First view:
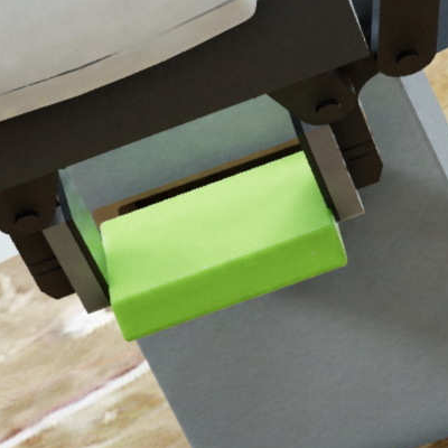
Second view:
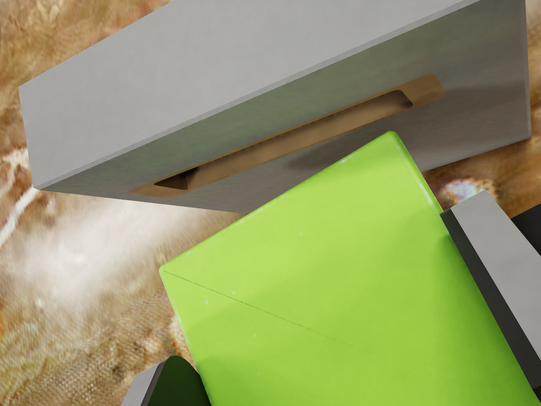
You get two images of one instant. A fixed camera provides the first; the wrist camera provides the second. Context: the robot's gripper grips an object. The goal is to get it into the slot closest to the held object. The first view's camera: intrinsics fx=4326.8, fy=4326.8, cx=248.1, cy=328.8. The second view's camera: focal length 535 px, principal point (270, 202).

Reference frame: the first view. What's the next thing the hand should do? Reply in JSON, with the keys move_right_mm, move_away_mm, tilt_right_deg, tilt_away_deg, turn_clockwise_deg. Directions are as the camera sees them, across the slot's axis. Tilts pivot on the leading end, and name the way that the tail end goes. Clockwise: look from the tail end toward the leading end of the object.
{"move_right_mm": 3.4, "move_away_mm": 2.7, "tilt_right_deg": -9, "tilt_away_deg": 11, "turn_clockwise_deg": -5}

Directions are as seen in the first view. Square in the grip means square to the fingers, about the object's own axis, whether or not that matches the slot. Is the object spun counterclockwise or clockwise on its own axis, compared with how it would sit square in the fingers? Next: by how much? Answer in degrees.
0 deg
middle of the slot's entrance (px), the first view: (232, 194)
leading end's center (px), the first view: (213, 204)
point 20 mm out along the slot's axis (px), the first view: (220, 237)
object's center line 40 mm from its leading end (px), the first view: (224, 270)
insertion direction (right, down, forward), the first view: [0.13, -0.49, 0.86]
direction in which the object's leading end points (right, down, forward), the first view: [-0.07, -0.36, 0.93]
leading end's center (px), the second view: (275, 206)
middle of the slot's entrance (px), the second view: (276, 147)
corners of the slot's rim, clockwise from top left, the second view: (150, 184), (399, 88), (414, 105), (186, 190)
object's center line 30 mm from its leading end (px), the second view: (352, 368)
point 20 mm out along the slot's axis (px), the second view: (301, 251)
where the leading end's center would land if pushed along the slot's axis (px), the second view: (261, 145)
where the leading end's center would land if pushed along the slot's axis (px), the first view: (220, 179)

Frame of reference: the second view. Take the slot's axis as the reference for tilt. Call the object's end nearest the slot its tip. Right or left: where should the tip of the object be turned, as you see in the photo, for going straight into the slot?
right

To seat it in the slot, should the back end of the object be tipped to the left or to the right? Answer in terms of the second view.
left
